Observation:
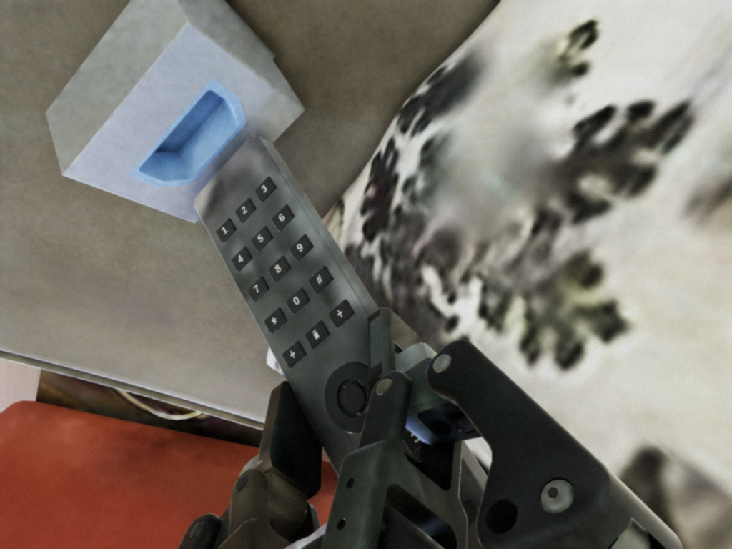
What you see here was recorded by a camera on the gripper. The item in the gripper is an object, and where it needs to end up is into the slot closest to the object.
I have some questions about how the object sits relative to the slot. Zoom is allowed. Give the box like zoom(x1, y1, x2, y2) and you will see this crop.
zoom(50, 0, 470, 420)
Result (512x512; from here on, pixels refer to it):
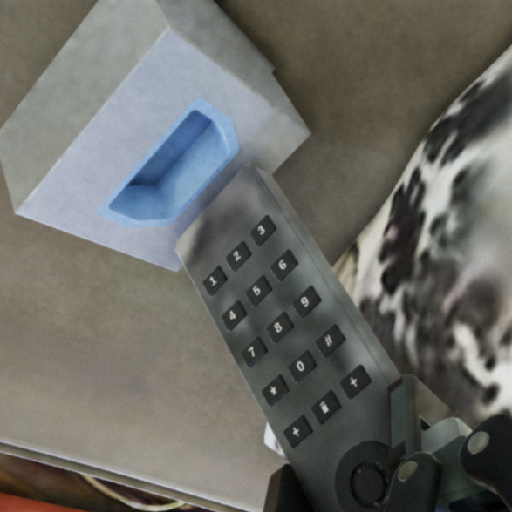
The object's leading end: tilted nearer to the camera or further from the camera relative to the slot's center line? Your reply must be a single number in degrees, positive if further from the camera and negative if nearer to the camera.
-6
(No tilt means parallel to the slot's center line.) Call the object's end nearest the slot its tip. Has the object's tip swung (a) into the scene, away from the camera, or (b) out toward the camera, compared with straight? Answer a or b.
b
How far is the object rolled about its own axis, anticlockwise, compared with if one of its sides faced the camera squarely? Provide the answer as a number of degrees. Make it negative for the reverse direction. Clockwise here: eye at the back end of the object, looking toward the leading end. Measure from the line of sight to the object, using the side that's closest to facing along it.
27
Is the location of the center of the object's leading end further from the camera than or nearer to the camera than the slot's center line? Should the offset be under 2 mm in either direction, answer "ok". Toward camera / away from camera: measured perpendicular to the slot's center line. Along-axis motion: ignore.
further
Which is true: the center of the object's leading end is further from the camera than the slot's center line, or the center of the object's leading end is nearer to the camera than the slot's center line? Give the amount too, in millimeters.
further, 20.1 mm
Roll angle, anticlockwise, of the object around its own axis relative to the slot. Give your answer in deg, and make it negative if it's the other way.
2
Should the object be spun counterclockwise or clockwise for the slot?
Clockwise
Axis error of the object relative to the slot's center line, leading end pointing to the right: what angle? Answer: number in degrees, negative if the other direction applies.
-4
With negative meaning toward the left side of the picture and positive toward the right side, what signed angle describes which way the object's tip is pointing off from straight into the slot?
-4°
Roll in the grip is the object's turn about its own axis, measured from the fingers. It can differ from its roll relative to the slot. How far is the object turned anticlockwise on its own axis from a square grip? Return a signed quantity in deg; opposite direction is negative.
1
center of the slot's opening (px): (175, 173)
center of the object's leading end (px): (228, 212)
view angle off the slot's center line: 42 deg
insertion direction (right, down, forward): [-0.46, -0.76, 0.47]
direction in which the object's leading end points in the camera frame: [-0.52, -0.77, 0.36]
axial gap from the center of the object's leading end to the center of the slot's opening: 6.0 mm
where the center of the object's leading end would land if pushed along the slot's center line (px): (223, 201)
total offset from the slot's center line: 22.6 mm
